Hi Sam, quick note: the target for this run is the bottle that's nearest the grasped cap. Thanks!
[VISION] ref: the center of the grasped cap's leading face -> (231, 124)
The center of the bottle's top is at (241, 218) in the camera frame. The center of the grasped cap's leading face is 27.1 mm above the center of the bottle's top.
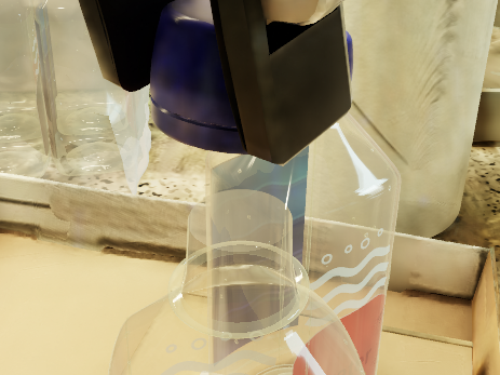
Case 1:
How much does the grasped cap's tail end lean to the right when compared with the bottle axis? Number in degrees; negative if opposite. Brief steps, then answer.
Bottom at (231, 124)
10 mm back along its center line: (236, 74)
If it were straight, that would be at (231, 76)
The difference has a component of 5.4 px to the right
At about 5.45 px/mm, that's 5.4 / 5.45 = 1.0 mm
Its tail end leans asin(1.0 / 10) = 6° that way, so its bottom points to the left
Answer: 6
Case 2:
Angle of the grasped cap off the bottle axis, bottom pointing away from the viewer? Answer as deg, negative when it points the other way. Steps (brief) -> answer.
If it were straight, the grasped cap would be seen about 62° from end-on
It's seen about 69° from end-on
Its tail end leans 69 - 62 = 7° away from the viewer, so its bottom points toward the viewer
Answer: -7
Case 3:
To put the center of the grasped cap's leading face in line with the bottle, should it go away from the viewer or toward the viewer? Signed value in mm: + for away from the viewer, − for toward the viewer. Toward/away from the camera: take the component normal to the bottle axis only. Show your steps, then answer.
Bottom at (231, 124), bottle at (241, 218)
Gap along the axis ≈ 27.1 mm
Pushed straight on, it lands at (230, 239)
Its miss has a component of 20.5 px toward the viewer
Scale that way ≈ 2.83 px/mm
Offset = 20.5 / 2.83 = 7.2 mm
Answer: 7.2
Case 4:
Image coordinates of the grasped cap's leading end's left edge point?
(150, 116)
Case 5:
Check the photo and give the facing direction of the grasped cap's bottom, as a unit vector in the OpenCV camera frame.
[-0.15, 0.93, 0.32]
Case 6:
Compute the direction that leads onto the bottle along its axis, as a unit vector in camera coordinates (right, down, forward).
[-0.07, 0.89, 0.46]
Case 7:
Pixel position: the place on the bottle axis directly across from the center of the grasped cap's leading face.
(242, 107)
